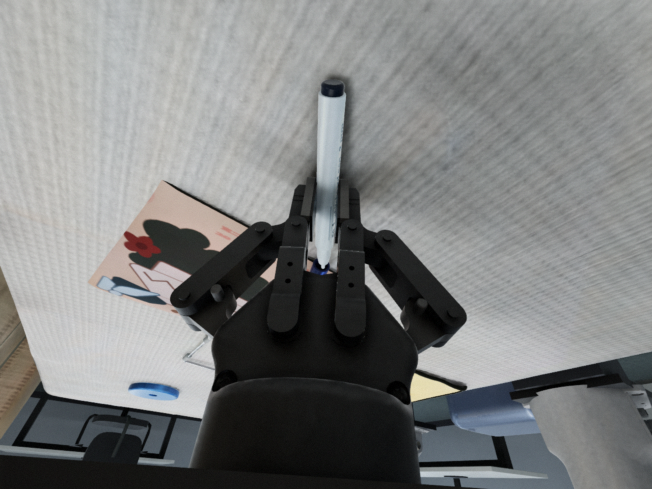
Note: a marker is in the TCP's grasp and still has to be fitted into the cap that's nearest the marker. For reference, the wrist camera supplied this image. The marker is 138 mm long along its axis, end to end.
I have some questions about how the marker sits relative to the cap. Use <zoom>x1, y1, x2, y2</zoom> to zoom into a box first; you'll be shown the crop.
<zoom>260, 210, 360, 310</zoom>
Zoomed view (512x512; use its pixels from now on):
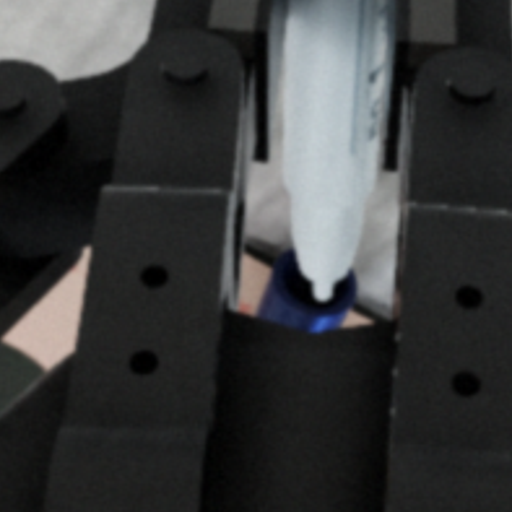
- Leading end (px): (322, 293)
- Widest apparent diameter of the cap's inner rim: 69 px
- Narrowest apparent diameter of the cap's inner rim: 53 px
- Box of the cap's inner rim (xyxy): [282, 251, 348, 308]
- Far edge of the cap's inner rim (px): (326, 255)
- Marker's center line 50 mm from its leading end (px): (335, 54)
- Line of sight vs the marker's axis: 41 degrees
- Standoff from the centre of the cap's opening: 7 mm
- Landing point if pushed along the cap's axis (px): (310, 319)
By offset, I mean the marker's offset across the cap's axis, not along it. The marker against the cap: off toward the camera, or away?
toward the camera
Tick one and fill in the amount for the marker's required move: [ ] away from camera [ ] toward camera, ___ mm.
Away from camera, 8 mm
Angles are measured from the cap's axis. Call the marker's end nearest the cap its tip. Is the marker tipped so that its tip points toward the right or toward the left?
Its tip points toward the right.
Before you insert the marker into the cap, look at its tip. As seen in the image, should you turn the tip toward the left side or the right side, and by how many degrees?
The left side, 14 degrees
